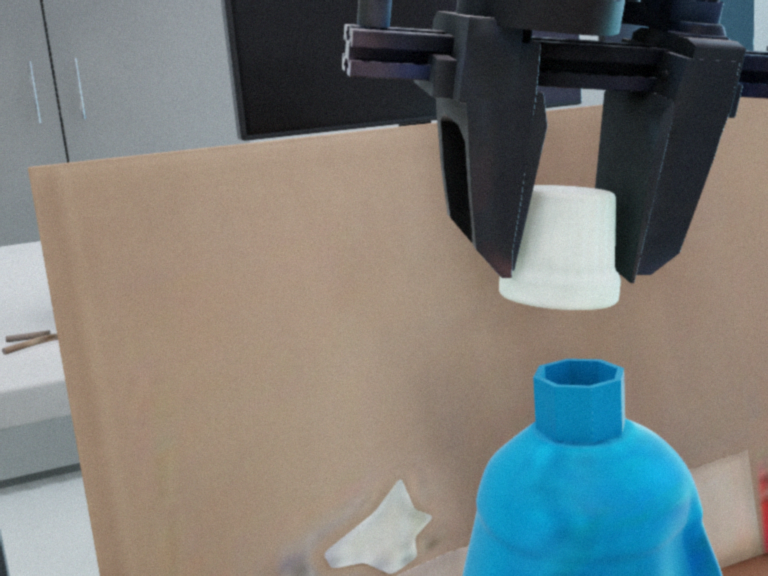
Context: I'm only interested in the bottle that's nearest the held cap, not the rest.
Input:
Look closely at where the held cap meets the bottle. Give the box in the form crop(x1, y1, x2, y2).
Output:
crop(370, 50, 730, 410)
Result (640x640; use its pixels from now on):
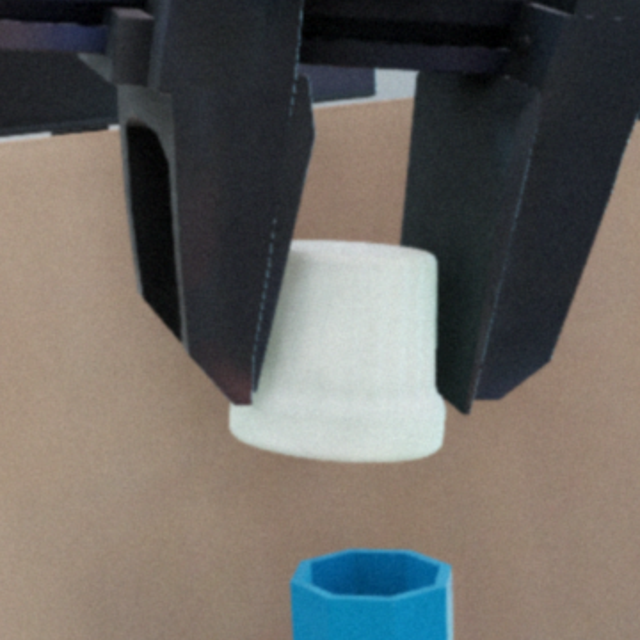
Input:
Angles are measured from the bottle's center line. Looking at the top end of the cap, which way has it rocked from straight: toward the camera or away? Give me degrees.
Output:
Away from the camera, 3°
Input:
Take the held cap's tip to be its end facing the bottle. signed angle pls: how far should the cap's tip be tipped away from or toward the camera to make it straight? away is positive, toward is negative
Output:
+3°
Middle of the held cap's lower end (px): (333, 440)
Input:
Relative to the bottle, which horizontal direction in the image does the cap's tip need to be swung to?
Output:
Right
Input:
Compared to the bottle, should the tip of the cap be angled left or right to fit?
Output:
Right.
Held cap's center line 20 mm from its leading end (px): (346, 279)
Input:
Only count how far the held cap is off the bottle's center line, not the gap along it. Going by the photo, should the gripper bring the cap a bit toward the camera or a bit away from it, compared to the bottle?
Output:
A bit away from the camera, 2 mm.
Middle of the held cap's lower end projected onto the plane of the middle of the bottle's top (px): (339, 580)
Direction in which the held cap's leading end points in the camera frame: [-0.04, 0.98, 0.21]
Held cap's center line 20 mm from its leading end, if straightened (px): (327, 280)
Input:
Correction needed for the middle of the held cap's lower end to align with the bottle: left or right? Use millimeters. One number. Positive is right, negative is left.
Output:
+4
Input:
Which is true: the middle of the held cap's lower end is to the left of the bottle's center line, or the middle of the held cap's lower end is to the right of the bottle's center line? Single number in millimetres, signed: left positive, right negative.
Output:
+4
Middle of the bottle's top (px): (371, 573)
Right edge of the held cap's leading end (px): (441, 448)
